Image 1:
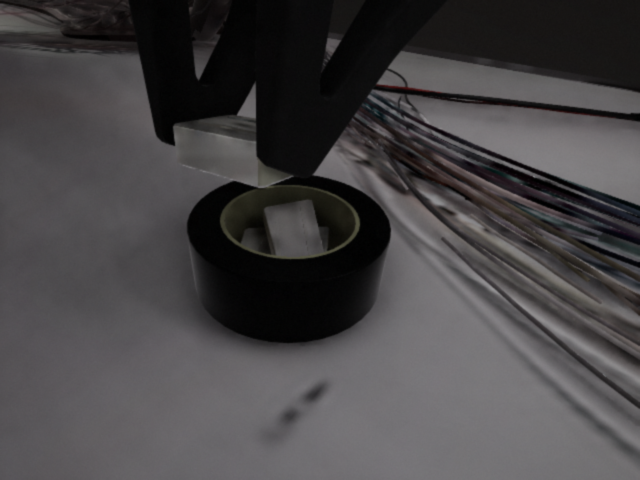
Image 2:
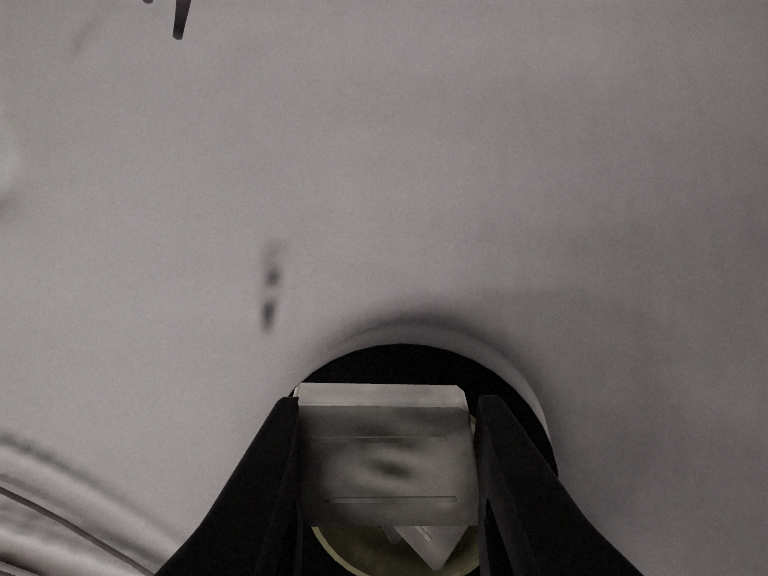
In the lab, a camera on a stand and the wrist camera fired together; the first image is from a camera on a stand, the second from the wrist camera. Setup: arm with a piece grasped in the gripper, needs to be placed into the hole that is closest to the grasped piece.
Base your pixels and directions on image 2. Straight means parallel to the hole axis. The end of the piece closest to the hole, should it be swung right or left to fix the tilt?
It should be swung right.
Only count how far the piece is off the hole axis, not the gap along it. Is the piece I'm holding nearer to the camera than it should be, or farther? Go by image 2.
It's nearer than it should be.
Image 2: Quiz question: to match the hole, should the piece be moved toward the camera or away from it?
Away from it
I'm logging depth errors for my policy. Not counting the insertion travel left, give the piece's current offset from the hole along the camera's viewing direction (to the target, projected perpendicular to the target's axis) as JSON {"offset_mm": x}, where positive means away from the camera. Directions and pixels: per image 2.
{"offset_mm": -17.5}
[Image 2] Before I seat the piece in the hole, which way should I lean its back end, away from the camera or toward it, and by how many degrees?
Toward the camera, by 6 degrees.
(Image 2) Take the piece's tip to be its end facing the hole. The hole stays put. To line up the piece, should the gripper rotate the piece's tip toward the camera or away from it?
Rotate the tip 6° away from the camera.
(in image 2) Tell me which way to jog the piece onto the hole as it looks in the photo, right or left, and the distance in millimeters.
Right, 4.8 millimeters
